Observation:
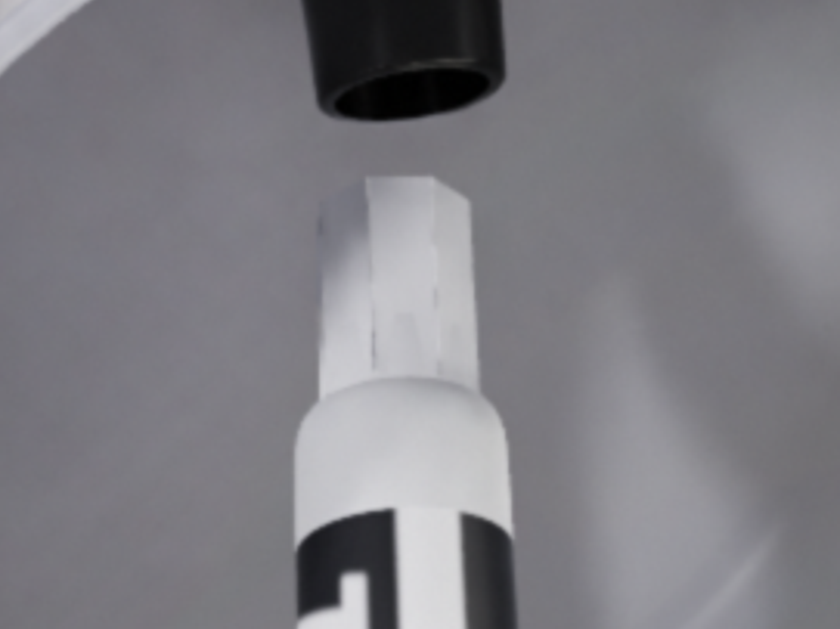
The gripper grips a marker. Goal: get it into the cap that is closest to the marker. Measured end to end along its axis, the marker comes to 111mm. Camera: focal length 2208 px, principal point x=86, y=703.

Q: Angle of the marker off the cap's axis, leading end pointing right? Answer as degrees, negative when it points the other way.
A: 3
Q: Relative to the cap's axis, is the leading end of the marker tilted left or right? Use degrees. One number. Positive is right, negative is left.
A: 3
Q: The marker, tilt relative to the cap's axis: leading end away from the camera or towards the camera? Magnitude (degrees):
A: away, 18 deg
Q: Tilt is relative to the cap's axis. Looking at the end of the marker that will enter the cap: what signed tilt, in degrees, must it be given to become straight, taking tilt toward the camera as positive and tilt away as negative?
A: 18°
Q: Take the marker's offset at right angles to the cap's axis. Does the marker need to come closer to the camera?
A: No.
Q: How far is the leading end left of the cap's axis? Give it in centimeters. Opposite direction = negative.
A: 0.3
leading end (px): x=391, y=217
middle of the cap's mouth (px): x=411, y=94
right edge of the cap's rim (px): x=490, y=82
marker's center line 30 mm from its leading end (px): x=403, y=547
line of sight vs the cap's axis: 73 deg
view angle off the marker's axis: 58 deg
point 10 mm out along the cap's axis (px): x=424, y=210
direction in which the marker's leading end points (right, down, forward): [0.01, -0.94, 0.34]
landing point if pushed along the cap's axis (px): x=376, y=85
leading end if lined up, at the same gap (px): x=426, y=224
